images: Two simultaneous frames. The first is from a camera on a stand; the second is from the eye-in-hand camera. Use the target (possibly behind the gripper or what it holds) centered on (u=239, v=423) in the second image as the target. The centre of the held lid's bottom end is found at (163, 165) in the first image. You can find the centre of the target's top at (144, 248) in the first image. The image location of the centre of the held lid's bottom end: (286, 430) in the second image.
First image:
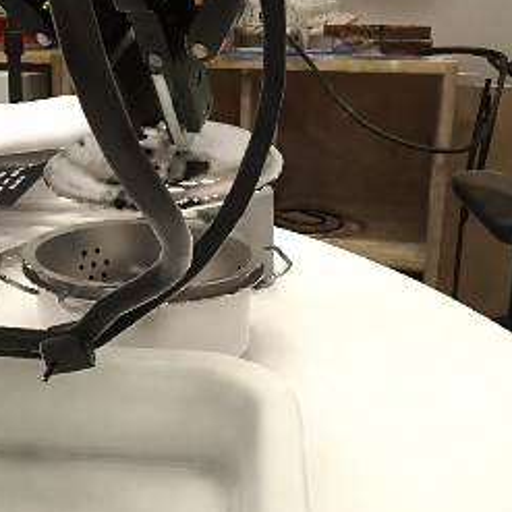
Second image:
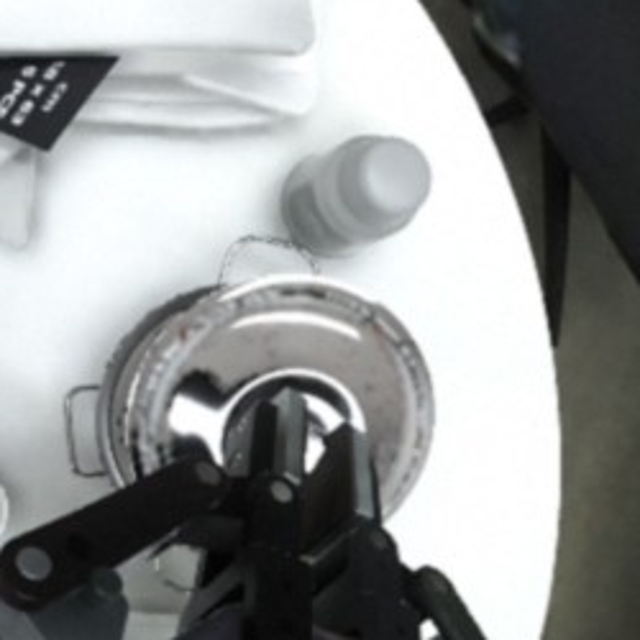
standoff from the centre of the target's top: 34.4 mm
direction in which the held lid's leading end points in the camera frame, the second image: [-0.23, -0.01, 0.97]
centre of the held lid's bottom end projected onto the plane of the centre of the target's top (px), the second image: (260, 414)
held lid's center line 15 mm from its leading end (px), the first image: (161, 130)
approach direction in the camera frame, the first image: [-0.02, 0.96, 0.27]
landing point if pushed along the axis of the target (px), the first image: (162, 246)
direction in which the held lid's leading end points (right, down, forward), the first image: [0.04, 0.90, 0.44]

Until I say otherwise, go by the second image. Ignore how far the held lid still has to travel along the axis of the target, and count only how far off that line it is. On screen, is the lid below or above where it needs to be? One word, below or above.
above

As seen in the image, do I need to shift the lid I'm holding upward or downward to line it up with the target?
downward

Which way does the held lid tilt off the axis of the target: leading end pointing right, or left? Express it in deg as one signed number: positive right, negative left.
4

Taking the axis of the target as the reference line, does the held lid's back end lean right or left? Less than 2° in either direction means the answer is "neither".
left

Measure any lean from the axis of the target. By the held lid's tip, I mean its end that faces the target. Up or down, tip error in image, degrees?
Up 10°

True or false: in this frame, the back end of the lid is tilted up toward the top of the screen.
False
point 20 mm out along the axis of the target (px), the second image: (251, 433)
